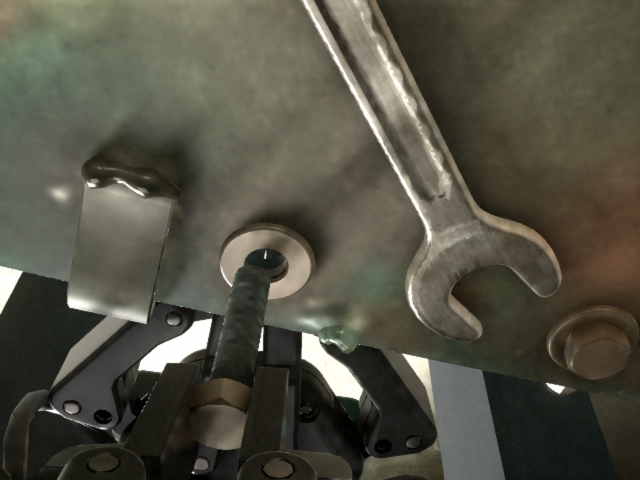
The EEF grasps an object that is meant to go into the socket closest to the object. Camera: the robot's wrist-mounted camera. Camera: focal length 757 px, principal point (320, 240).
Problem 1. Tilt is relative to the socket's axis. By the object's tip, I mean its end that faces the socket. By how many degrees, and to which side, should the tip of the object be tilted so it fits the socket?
3° to the left
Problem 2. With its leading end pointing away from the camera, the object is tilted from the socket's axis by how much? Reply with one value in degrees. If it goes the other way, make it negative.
-1
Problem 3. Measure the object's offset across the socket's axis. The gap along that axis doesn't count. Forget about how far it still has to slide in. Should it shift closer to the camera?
Yes
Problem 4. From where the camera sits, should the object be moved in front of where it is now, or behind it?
in front
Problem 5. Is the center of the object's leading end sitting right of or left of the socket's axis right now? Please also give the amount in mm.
3 mm left
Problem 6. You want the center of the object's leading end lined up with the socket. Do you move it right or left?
Right
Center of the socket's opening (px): (266, 266)
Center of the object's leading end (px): (253, 276)
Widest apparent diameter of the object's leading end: 37 px
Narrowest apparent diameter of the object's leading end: 27 px
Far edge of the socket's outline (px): (264, 283)
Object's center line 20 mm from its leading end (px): (241, 333)
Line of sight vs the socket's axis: 39°
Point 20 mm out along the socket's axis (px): (259, 321)
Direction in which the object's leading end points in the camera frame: [0.07, -0.61, 0.79]
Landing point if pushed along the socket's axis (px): (253, 273)
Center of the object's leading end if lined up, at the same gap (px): (265, 269)
